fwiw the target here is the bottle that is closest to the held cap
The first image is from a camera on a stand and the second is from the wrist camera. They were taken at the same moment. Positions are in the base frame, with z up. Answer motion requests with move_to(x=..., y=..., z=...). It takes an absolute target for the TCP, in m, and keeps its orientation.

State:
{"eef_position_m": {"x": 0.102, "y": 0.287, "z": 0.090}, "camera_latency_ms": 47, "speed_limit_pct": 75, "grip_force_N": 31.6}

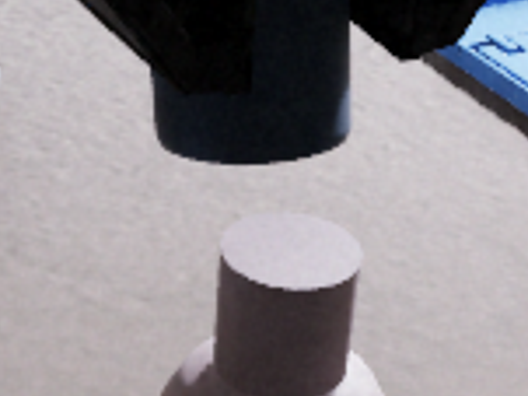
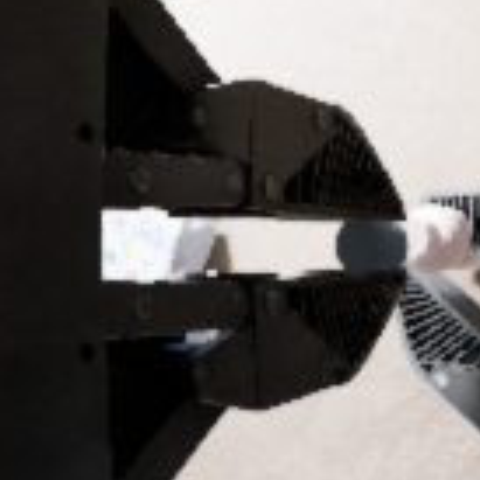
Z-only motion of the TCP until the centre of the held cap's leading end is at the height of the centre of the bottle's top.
move_to(x=0.102, y=0.287, z=0.082)

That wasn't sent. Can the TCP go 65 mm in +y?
move_to(x=0.102, y=0.352, z=0.090)
